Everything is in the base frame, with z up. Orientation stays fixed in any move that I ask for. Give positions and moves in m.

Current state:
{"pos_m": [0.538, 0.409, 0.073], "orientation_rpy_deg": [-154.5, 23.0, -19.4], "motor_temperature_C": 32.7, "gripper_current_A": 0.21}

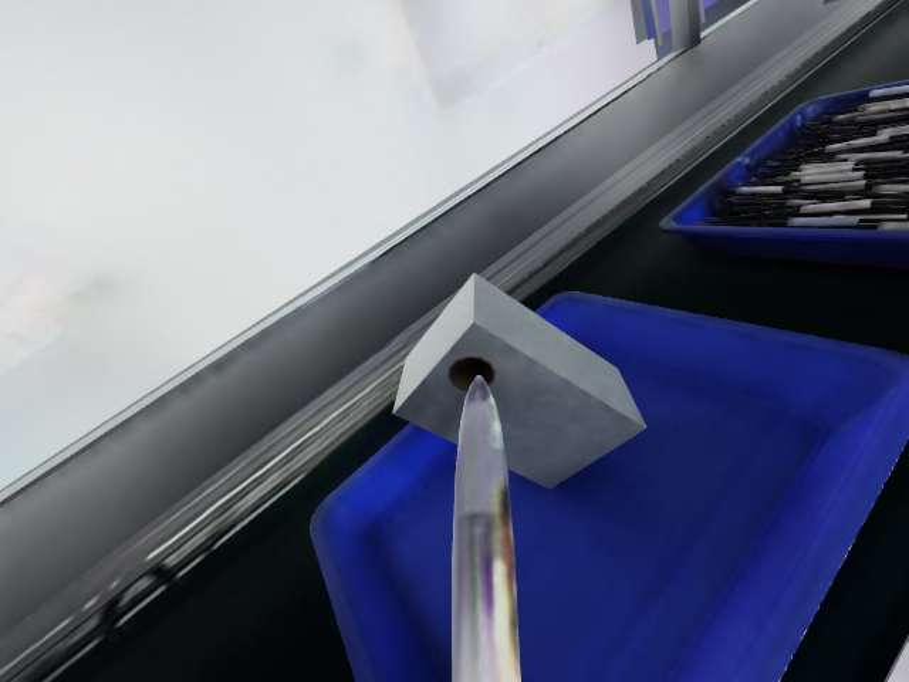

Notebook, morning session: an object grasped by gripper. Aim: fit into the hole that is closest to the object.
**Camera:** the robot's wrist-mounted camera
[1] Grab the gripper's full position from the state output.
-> [0.538, 0.409, 0.073]
